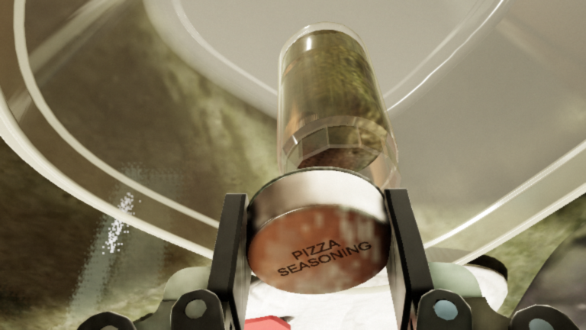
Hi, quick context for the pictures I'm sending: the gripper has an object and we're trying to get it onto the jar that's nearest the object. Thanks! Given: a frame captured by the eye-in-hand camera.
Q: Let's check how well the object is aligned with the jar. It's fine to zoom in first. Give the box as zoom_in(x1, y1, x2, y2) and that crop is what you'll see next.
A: zoom_in(180, 10, 490, 320)
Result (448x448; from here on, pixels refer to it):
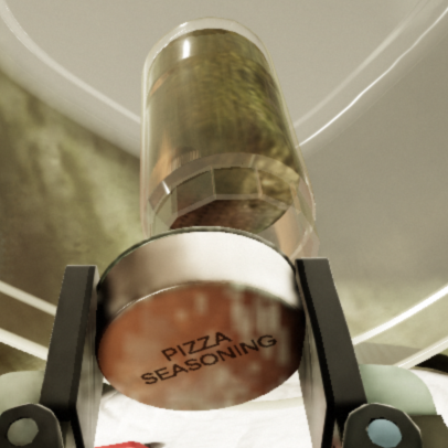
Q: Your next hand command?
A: Move the object 9 mm to the right and 4 mm nearer to the camera. Then push it straight on.
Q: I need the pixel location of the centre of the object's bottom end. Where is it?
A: [197, 299]
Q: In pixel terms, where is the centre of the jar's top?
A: [234, 260]
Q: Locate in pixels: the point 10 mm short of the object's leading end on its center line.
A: [200, 336]
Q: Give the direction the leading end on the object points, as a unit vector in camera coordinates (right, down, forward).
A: [-0.04, -0.67, 0.74]
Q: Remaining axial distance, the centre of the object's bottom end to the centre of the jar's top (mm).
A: 7 mm
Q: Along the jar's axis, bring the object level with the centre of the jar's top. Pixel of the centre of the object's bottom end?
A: [195, 277]
